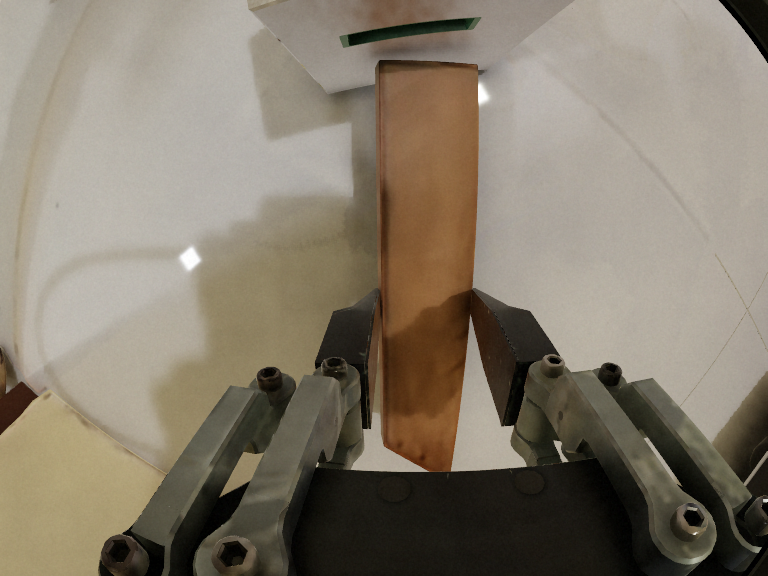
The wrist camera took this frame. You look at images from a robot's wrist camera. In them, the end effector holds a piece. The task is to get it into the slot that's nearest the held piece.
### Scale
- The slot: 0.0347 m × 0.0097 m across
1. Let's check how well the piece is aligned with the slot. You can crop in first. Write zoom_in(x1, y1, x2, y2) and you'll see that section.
zoom_in(230, 0, 700, 470)
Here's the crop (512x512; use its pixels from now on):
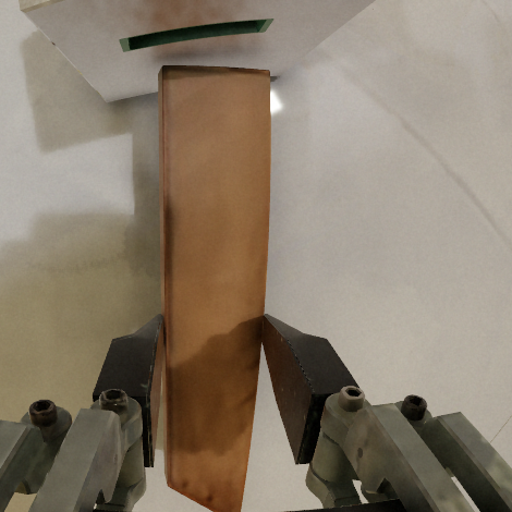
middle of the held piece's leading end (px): (214, 68)
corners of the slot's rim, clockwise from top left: (126, 38), (266, 19), (258, 32), (130, 50)
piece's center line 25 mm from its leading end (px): (215, 144)
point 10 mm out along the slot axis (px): (204, 67)
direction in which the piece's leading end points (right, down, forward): [-0.01, -0.94, -0.34]
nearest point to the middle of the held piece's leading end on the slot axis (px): (199, 47)
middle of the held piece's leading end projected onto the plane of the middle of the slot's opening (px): (211, 55)

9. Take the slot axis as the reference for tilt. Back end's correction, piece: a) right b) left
a

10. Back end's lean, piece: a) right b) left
b

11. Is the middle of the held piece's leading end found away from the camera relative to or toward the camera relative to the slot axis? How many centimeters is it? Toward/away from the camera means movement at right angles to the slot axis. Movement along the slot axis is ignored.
2.43 cm away

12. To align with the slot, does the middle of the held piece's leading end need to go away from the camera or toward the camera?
toward

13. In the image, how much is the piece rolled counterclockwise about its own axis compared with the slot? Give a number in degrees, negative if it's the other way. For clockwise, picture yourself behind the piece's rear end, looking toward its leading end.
-9.5

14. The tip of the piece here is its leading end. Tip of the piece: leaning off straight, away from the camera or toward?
Away
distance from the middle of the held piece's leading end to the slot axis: 2.45 cm
